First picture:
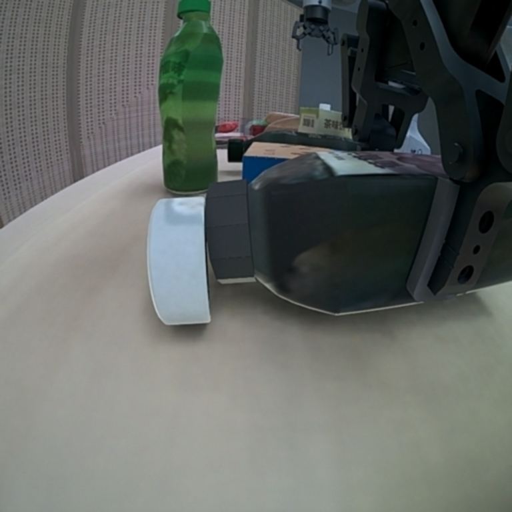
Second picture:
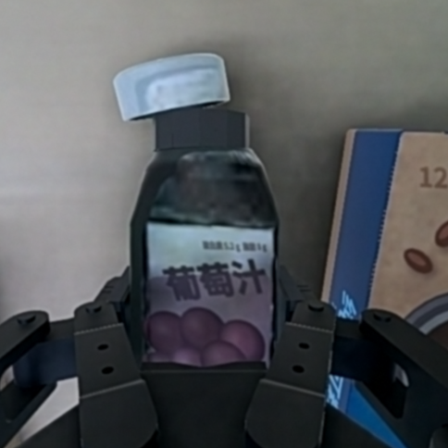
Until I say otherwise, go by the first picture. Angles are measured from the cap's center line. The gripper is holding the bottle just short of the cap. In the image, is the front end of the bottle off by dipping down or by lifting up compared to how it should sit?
down
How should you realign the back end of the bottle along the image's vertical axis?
Tilt it down
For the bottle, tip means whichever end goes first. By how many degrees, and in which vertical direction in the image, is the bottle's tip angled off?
3° down
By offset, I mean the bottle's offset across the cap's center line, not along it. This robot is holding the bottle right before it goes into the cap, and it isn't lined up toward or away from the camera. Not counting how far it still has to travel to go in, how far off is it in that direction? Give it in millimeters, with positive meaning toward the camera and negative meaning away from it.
-5.1 mm
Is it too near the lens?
No
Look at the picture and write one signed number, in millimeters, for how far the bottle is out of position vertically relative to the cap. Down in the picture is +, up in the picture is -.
-9.4 mm
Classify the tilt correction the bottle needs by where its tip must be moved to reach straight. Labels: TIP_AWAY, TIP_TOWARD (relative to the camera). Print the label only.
TIP_TOWARD
